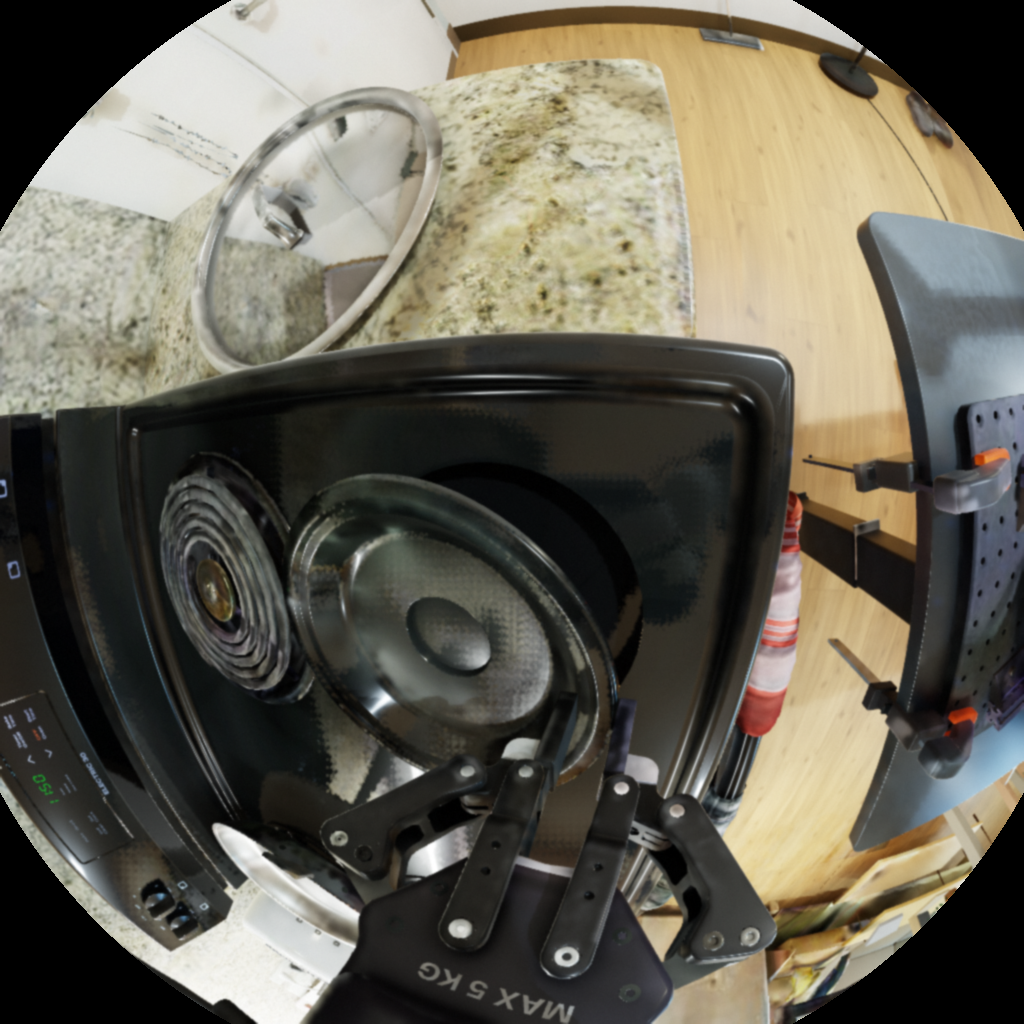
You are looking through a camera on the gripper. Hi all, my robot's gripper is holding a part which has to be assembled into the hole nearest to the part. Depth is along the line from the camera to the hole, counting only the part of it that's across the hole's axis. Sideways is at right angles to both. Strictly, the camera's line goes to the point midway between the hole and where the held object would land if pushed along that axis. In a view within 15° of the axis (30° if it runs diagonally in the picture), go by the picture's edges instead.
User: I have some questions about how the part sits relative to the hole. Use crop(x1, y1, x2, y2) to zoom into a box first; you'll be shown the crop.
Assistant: crop(160, 330, 740, 910)
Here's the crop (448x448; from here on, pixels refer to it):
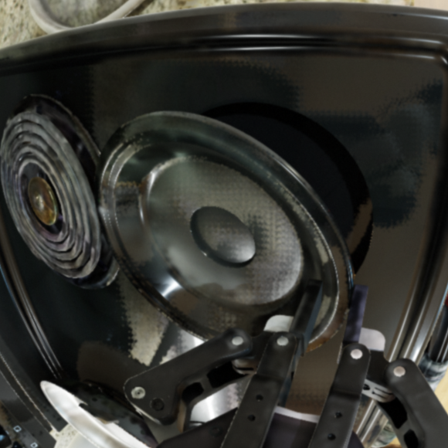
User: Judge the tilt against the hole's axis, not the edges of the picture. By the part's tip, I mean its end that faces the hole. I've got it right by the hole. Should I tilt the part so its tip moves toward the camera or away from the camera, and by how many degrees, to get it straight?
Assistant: Tip away from the camera, 10.1°
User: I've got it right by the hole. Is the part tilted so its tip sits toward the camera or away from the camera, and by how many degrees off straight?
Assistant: Tip toward the camera, 10.1°
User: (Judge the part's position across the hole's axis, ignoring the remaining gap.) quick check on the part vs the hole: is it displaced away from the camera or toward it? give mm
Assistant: away from the camera, 12 mm
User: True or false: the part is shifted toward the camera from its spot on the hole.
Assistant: False
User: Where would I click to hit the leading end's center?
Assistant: (224, 234)
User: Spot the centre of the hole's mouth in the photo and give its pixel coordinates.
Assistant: (252, 221)
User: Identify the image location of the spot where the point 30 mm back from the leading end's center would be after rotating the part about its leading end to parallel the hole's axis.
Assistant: (205, 256)
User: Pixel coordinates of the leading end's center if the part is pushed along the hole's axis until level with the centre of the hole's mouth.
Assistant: (233, 224)
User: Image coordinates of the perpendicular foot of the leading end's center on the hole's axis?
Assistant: (244, 232)
